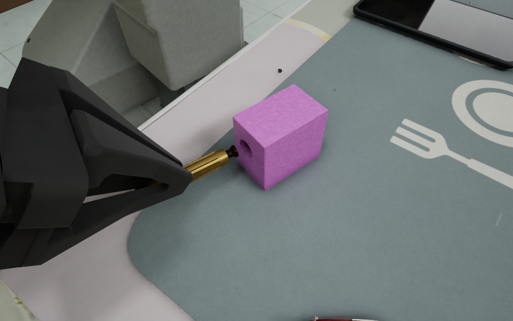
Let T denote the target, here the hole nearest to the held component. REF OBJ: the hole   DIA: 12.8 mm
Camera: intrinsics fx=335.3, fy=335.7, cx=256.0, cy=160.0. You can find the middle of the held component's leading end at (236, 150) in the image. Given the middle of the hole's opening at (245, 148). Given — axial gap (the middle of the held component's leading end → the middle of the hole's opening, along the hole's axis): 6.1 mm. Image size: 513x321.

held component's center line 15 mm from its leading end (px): (213, 161)
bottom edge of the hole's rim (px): (251, 157)
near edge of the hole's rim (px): (249, 146)
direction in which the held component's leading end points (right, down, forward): [0.86, -0.44, 0.27]
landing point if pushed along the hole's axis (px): (244, 145)

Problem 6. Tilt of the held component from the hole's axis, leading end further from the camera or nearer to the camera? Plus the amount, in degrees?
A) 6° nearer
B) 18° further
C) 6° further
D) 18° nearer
A

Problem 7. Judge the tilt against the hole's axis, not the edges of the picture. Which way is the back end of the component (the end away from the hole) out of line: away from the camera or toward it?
Away from the camera

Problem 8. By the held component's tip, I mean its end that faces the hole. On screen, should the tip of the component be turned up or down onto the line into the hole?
up

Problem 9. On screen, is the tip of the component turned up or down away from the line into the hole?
down
